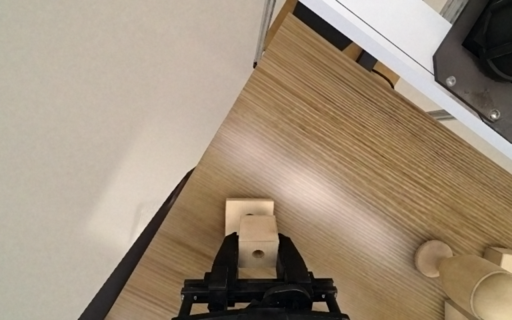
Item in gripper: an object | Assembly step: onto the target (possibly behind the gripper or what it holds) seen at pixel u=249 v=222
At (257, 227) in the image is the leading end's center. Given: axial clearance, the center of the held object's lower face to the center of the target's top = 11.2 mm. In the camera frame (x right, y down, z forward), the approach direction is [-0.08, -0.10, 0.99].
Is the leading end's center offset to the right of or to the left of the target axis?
Right

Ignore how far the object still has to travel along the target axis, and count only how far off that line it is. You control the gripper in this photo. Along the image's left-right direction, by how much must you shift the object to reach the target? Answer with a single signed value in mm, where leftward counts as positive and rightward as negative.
+6.4 mm

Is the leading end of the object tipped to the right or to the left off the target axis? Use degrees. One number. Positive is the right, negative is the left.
+5

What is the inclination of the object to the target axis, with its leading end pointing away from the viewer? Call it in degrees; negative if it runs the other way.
-18

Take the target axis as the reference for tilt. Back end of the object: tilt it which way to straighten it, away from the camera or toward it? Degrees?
Toward the camera, 18°

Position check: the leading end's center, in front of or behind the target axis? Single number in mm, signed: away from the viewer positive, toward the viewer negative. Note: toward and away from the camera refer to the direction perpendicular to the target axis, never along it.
+0.9

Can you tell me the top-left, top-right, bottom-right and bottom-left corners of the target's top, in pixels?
(225, 200), (274, 200), (272, 244), (224, 244)

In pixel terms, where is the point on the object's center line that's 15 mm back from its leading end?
(257, 240)

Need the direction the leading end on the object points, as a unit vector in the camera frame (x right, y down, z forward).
[-0.02, -0.42, 0.91]

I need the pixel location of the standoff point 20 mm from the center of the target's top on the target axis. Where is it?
(250, 232)

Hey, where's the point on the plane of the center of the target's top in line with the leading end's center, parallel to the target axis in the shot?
(256, 222)

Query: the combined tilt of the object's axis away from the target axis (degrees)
19
